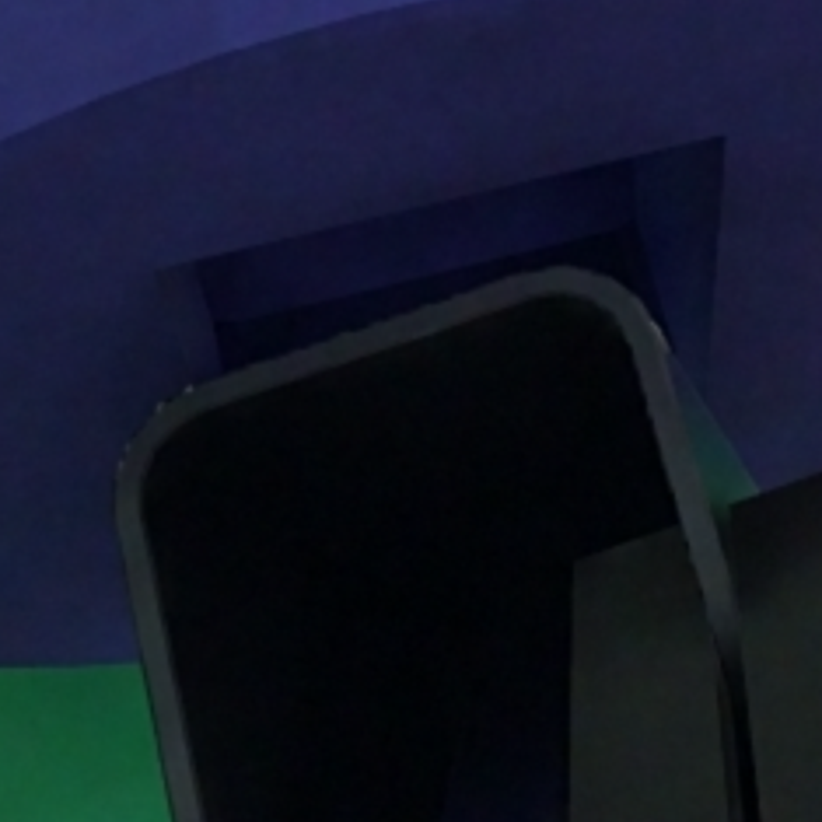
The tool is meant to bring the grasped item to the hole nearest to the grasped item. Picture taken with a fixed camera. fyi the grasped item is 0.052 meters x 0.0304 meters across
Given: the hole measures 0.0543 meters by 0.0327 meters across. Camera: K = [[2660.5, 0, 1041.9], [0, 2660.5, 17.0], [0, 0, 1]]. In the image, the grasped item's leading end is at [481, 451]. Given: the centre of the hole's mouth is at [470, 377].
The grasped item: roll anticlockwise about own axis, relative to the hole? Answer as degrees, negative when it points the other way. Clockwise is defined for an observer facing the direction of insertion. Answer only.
12
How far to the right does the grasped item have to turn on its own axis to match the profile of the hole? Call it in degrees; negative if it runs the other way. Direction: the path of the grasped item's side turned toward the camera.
12
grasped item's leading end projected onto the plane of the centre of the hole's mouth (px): [459, 361]
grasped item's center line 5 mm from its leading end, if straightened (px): [500, 524]
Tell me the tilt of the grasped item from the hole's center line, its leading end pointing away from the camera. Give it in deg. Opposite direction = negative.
-1
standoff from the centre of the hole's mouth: 6.3 mm
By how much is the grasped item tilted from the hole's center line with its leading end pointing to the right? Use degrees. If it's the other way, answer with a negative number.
0
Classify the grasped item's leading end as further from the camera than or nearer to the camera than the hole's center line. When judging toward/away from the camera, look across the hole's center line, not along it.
nearer
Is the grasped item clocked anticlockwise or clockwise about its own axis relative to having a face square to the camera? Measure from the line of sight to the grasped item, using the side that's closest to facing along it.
anticlockwise
